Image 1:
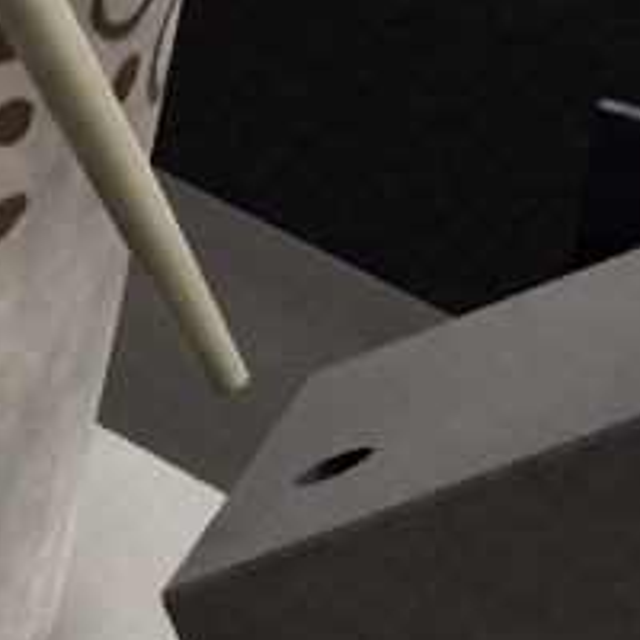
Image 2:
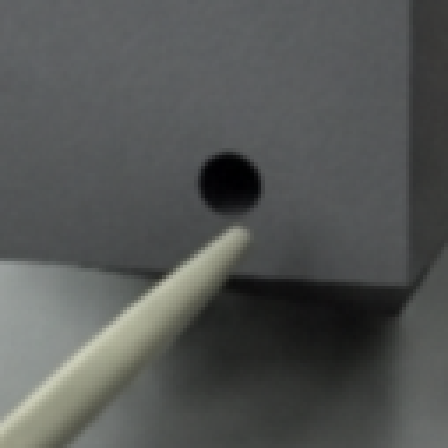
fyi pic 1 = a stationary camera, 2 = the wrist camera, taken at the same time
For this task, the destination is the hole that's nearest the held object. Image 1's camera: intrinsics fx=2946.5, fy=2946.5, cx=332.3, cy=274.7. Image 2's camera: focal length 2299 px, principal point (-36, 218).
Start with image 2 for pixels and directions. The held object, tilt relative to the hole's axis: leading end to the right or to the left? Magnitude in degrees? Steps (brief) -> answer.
Leading end at (241, 239)
30 mm back along its center line: (123, 350)
If it were straight, that would be at (153, 322)
The difference has a component of 30.2 px to the left
At about 11.18 px/mm, that's 30.2 / 11.18 = 2.7 mm
Its back end leans asin(2.7 / 30) = 5° that way, so its leading end points to the right
Answer: 5 degrees right
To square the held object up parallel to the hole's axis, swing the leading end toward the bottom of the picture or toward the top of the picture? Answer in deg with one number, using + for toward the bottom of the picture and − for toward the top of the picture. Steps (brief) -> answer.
Leading end at (241, 239)
30 mm back along its center line: (123, 350)
If it were straight, that would be at (153, 322)
The difference has a component of 31.8 px toward the bottom of the picture
At about 11.08 px/mm, that's 31.8 / 11.08 = 2.9 mm
Its back end leans asin(2.9 / 30) = 6° that way, so its leading end points toward the top of the picture
Answer: 6
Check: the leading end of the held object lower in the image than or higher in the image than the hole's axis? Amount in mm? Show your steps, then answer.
Leading end at (241, 239), hole at (229, 184)
Gap along the axis ≈ 8.6 mm
Pushed straight in, it lands at (262, 219)
Its miss has a component of 31.8 px toward the bottom of the picture
Scale that way ≈ 9.6 px/mm
Offset = 31.8 / 9.6 = 3.3 mm
Answer: 3.3 mm lower
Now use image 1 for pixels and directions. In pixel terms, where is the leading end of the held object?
(234, 390)
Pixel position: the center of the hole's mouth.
(332, 467)
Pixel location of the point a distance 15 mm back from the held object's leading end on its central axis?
(138, 206)
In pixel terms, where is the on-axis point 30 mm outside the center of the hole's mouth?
(166, 93)
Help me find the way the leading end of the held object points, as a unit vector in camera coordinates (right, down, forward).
[0.46, 0.89, 0.03]
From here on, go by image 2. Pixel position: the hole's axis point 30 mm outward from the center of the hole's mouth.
(143, 257)
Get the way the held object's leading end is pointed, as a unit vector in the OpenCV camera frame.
[0.44, -0.31, 0.84]
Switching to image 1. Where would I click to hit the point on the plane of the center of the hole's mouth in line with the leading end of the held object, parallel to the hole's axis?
(282, 496)
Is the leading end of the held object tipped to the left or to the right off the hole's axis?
right
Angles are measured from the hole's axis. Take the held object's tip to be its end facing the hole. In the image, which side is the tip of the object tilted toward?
Right
